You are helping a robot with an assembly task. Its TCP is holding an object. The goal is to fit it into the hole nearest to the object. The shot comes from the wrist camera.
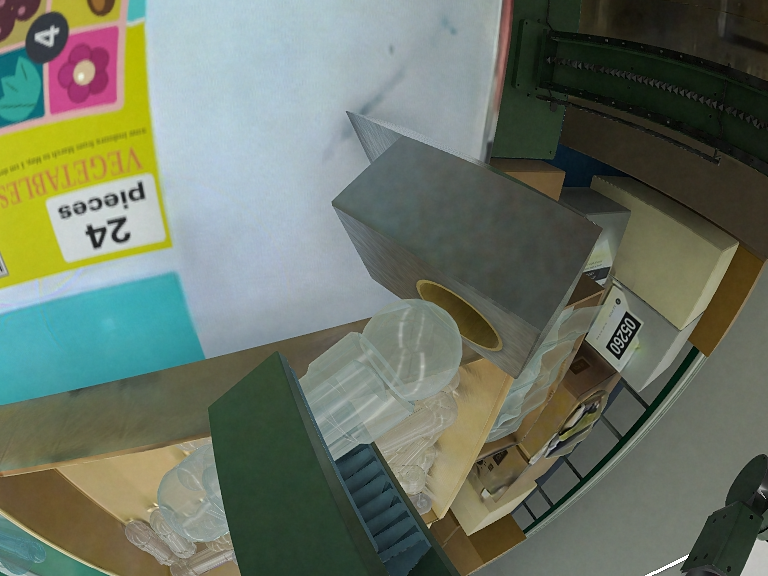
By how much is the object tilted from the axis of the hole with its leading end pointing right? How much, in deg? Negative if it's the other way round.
12
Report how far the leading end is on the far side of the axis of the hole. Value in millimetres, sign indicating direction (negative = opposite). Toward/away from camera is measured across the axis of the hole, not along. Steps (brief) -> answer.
Leading end at (450, 317), hole at (458, 317)
Gap along the axis ≈ 2.2 mm
Pushed straight in, it lands at (456, 310)
Its miss has a component of 4.1 px closer to the camera
Scale that way ≈ 1.21 px/mm
Offset = 4.1 / 1.21 = 3.4 mm
Final answer: -3.4
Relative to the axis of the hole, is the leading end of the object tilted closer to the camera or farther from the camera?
closer
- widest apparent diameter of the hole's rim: 99 px
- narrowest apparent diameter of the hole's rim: 28 px
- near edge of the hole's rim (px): (468, 304)
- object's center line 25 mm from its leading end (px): (365, 384)
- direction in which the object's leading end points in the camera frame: [0.79, -0.62, 0.02]
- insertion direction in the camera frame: [0.65, -0.73, 0.21]
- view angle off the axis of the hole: 74 deg
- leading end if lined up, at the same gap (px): (452, 324)
